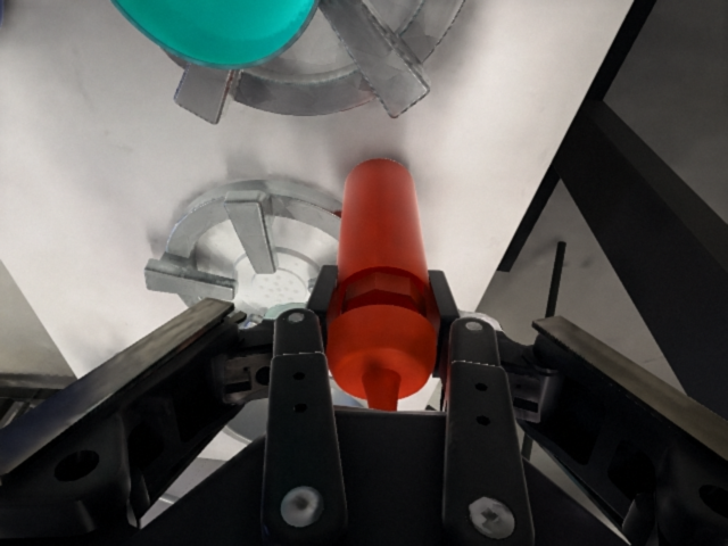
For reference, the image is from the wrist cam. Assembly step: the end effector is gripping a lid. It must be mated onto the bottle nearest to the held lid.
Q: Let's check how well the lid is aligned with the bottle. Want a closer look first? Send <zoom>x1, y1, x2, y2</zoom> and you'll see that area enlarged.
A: <zoom>260, 220, 470, 430</zoom>
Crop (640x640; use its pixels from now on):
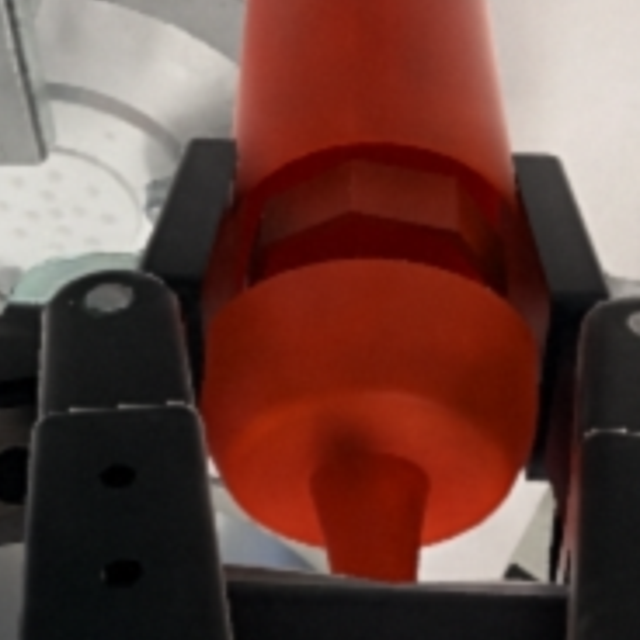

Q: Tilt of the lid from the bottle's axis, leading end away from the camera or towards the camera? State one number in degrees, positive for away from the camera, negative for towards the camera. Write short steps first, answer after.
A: If it were straight, the lid would be seen about 53° from end-on
It's seen about 52° from end-on
Its back end leans 53 - 52 = 1° towards the camera, so its leading end points away from the camera
Answer: +1

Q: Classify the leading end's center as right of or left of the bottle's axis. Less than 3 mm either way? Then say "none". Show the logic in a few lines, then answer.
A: Leading end at (367, 373), bottle at (371, 303)
Gap along the axis ≈ 10.6 mm
Pushed straight on, it lands at (369, 294)
Its miss has a component of 1.8 px left
Scale that way ≈ 9.15 px/mm
Offset = 1.8 / 9.15 = 0.2 mm
Answer: none
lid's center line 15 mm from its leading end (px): (366, 500)
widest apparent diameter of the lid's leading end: 345 px
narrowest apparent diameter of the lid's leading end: 213 px
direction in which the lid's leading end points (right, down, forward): [0.04, -0.68, 0.74]
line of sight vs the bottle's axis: 50 degrees
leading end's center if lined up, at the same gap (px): (368, 382)
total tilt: 2 degrees
